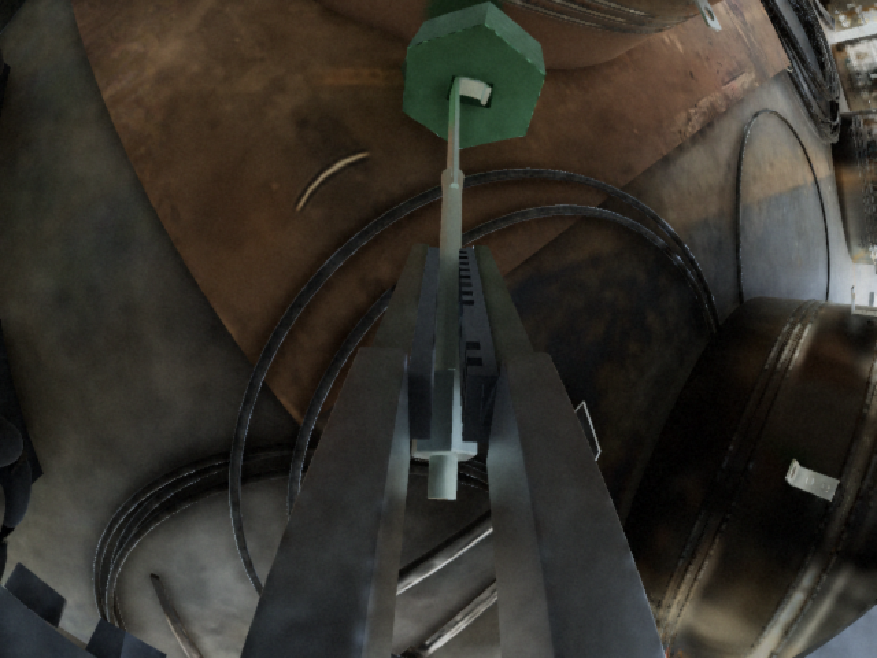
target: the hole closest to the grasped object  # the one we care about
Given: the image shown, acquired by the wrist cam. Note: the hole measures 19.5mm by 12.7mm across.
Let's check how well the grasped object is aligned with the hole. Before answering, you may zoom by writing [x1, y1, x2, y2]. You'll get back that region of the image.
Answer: [410, 40, 550, 180]
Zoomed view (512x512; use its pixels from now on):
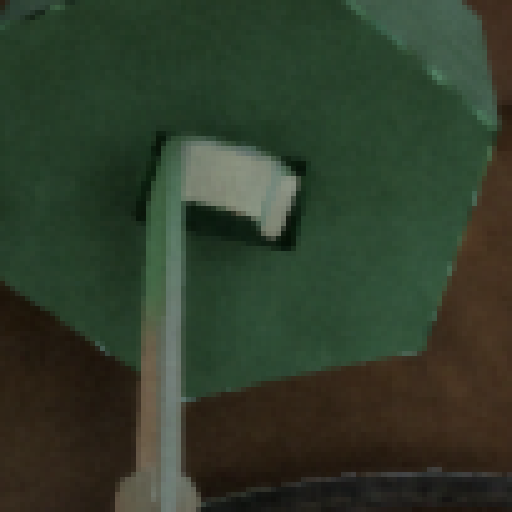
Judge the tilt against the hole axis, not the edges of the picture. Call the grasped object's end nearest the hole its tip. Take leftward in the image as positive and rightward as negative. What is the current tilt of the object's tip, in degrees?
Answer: 6.1°
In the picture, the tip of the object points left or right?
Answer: left
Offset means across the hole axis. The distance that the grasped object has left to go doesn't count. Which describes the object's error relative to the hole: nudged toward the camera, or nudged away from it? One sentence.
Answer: It's nudged toward the camera.
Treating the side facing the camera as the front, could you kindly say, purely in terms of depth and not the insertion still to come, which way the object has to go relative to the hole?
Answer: Toward the back
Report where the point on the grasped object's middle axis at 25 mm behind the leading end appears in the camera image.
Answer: (226, 277)
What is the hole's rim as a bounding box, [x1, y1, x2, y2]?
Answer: [130, 129, 316, 253]
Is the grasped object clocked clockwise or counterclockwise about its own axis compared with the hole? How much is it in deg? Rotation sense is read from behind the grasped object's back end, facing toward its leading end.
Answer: Clockwise, 4.7°
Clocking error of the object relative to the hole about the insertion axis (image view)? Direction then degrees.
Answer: CW 4.7 deg
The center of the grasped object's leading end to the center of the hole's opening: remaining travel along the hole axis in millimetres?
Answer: 1.4 mm
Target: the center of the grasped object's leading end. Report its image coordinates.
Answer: (221, 170)
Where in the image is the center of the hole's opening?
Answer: (221, 191)
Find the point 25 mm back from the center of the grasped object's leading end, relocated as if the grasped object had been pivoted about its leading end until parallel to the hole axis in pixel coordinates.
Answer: (199, 275)
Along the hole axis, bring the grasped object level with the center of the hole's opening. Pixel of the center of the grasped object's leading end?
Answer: (222, 165)
